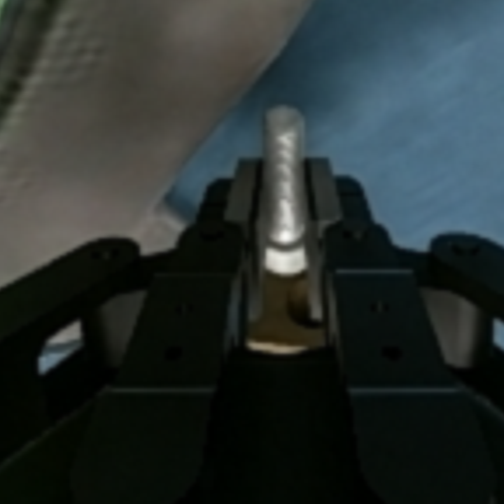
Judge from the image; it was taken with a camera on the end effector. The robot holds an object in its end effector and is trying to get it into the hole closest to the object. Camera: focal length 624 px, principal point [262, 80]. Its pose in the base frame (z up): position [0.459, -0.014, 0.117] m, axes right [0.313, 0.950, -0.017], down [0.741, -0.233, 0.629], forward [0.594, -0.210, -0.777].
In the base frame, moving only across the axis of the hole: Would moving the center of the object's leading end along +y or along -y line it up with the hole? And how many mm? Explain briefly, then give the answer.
Move right ≈ 4.9 mm, along [0.16, 0.98, -0.15]
Move farther from the camera ≈ -3.2 mm, along [-0.02, -0.15, -0.99]
y: 4.9 × 0.98 + -3.2 × -0.15 = 5.3 mm
Answer: +y, 5.3 mm
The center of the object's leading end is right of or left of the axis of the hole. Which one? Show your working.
Leading end at [285, 252], hole at [313, 302]
Gap along the axis ≈ 22.1 mm
Pushed straight in, it lands at [295, 296]
Its miss has a component of 16.3 px left
Scale that way ≈ 3.34 px/mm
Offset = 16.3 / 3.34 = 4.9 mm
Answer: left
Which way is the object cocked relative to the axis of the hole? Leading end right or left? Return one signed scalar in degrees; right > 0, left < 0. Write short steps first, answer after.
Leading end at [285, 252]
30 mm back along its center line: [283, 176]
If it were straight, that would be at [269, 180]
The difference has a component of 15.1 px right
At about 4.0 px/mm, that's 15.1 / 4.0 = 3.8 mm
Its back end leans asin(3.8 / 30) = 7° that way, so its leading end points left
Answer: -7
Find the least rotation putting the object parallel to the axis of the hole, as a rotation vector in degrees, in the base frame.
[0, 2, 7]
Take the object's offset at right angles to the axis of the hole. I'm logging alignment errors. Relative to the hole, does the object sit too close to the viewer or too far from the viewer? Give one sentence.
It sits too far from the viewer.
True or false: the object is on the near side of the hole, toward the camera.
False
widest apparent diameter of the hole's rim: 56 px
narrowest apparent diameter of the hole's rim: 51 px
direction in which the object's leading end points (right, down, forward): [0.04, 0.80, 0.60]
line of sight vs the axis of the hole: 32 degrees
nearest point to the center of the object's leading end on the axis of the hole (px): [304, 258]
